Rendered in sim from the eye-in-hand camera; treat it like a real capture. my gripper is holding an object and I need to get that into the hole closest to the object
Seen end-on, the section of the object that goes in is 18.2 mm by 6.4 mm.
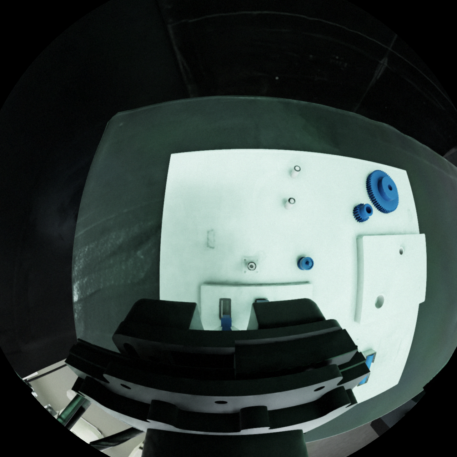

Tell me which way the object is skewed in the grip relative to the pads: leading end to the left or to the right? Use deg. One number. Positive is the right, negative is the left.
0
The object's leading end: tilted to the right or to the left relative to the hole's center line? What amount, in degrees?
7 degrees left
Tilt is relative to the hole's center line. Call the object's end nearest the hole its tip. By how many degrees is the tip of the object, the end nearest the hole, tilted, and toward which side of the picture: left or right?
7° to the left
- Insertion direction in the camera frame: [0.07, 0.18, 0.98]
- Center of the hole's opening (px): (224, 309)
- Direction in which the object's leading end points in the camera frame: [-0.01, 0.04, 1.00]
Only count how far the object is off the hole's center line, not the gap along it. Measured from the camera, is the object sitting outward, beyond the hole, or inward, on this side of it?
Outward
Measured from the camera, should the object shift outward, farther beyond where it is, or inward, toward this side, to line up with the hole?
Inward
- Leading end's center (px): (226, 322)
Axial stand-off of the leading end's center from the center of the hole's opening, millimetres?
Hard to tell from this far: probably 0 to 11 mm. A closer look would settle it.
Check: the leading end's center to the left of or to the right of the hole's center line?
Right
